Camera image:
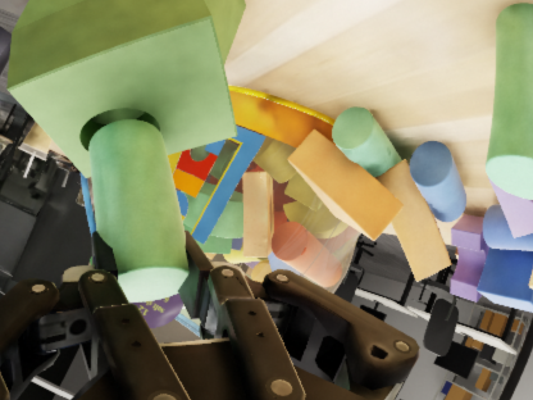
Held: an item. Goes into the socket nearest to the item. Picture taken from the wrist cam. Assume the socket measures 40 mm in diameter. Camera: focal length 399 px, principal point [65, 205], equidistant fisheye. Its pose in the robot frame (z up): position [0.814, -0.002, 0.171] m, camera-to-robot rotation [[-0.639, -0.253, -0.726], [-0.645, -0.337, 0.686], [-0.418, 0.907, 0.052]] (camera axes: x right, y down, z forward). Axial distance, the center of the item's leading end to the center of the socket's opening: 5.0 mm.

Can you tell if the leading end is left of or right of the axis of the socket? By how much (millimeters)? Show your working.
Leading end at [126, 145], socket at [120, 135]
Gap along the axis ≈ 5.0 mm
Pushed straight in, it lands at [124, 137]
Its miss has a component of 4.4 px right
Scale that way ≈ 2.02 px/mm
Offset = 4.4 / 2.02 = 2.2 mm
Final answer: 2.2 mm right
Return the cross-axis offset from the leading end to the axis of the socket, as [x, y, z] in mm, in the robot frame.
[2.9, 0.9, 0.4]
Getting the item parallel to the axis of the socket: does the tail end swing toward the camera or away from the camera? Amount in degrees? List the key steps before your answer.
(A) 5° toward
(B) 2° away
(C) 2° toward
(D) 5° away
If it were straight, the item would be seen about 54° from end-on
It's seen about 49° from end-on
Its tail end leans 54 - 49 = 5° toward the camera, so its leading end points away from the camera
Final answer: D
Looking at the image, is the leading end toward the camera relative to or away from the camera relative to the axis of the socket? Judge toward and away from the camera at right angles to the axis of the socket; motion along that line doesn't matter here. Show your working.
Leading end at [126, 145], socket at [120, 135]
Gap along the axis ≈ 5.0 mm
Pushed straight in, it lands at [124, 137]
Its miss has a component of 2.6 px away from the camera
Scale that way ≈ 1.23 px/mm
Offset = 2.6 / 1.23 = 2.1 mm
Final answer: Away
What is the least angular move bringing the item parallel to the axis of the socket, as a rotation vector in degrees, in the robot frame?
[-3, -4, -3]
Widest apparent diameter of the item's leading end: 75 px
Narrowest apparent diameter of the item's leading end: 50 px
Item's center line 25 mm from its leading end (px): [132, 186]
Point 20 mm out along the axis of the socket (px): [124, 169]
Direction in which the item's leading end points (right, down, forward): [-0.02, -0.83, 0.55]
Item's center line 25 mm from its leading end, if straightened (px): [132, 189]
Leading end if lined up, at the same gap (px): [121, 143]
